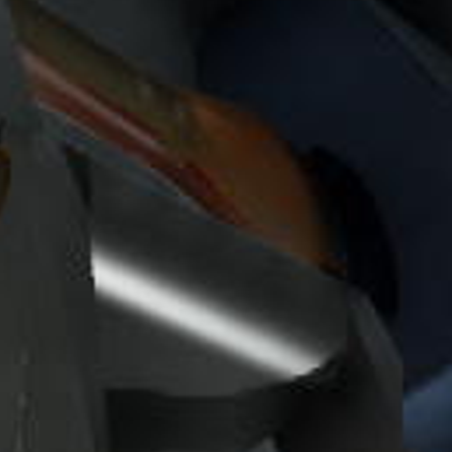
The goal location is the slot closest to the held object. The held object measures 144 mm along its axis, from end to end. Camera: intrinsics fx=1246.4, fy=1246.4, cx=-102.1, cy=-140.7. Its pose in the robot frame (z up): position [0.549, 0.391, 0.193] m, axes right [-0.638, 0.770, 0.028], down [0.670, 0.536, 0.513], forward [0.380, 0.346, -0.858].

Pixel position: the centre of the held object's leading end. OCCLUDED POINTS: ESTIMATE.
(329, 228)
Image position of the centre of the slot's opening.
(344, 235)
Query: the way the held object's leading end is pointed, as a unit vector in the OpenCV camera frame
[0.81, 0.51, 0.28]
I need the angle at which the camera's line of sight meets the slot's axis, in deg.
45
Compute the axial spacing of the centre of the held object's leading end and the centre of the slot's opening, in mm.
3.0
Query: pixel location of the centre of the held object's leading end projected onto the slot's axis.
(331, 226)
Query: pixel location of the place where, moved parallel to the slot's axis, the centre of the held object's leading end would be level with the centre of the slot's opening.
(343, 237)
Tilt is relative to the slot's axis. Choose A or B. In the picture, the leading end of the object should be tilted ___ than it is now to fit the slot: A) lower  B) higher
A
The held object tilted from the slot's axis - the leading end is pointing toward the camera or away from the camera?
toward
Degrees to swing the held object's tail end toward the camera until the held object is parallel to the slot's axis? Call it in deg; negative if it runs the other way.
4
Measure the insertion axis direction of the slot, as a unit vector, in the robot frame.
[0.00, 1.00, 0.00]
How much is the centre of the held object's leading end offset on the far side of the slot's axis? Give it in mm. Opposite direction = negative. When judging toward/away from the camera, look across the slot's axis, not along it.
0.0
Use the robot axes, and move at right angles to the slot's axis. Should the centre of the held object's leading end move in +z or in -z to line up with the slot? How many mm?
0.2 mm -z
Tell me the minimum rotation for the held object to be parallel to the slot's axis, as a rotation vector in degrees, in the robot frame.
[-3, 0, -4]
